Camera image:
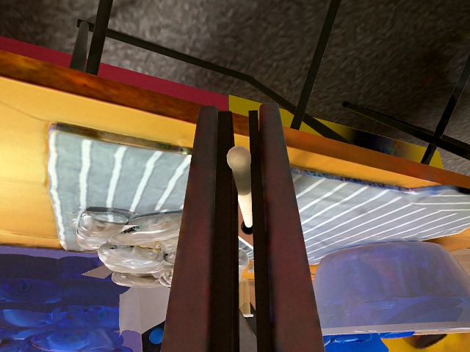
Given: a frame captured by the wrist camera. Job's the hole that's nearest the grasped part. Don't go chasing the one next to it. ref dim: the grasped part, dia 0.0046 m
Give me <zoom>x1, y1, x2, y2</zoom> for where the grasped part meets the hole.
<zoom>210, 180, 310, 280</zoom>
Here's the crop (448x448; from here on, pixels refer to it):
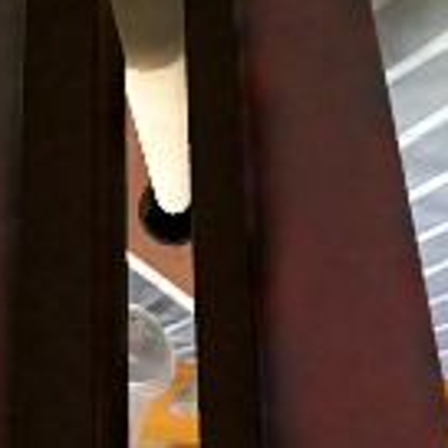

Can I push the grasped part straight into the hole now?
Not yet. Move the grasped part 1.6 mm toward the bottom of the picture. Then slide it straight in.
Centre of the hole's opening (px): [174, 209]
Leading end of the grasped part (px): [173, 197]
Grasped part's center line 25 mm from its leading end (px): [171, 182]
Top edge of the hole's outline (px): [174, 178]
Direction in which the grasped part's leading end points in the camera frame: [0.05, 0.20, 0.98]
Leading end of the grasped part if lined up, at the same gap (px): [174, 208]
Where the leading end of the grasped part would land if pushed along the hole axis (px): [173, 198]
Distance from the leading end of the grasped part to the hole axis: 1.6 mm
